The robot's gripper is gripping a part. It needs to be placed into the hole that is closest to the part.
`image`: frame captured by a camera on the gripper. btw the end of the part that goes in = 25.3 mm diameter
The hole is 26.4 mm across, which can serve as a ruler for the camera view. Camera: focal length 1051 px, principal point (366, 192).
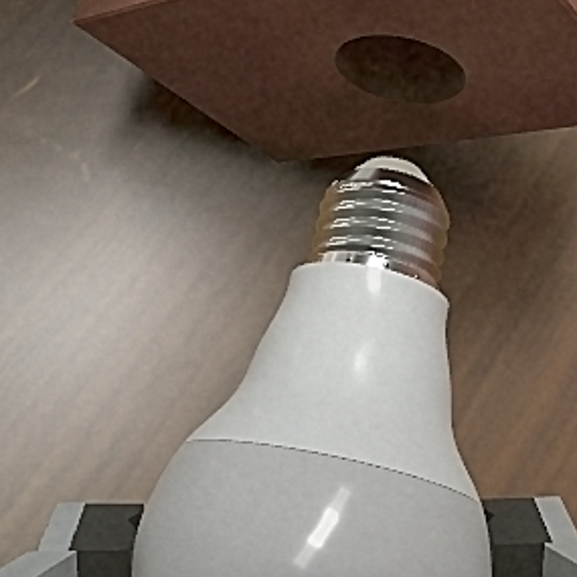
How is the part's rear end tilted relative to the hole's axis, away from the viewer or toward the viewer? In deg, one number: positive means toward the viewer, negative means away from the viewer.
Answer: 2
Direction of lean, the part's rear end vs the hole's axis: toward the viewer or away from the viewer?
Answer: toward
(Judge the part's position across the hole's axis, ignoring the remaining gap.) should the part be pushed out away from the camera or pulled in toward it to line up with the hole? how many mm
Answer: pulled in toward the camera, 5.5 mm
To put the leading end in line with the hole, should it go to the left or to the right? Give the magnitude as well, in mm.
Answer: left, 2.9 mm
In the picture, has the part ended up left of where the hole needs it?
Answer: No
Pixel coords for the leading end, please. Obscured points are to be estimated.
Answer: (396, 161)
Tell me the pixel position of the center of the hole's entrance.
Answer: (399, 71)
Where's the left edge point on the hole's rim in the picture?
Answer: (334, 57)
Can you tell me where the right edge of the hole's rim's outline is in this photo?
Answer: (465, 84)
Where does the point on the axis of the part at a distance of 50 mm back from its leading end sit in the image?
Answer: (345, 410)
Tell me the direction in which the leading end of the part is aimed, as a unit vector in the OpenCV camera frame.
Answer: [0.19, -0.90, 0.40]
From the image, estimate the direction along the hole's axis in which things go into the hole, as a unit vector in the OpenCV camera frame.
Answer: [0.19, -0.91, 0.37]
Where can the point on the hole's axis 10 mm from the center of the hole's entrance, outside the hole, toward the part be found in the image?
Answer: (390, 115)
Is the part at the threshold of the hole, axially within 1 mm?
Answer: no
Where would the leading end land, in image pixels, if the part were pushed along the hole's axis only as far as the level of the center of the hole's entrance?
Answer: (411, 86)
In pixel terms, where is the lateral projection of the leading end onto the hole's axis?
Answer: (384, 147)
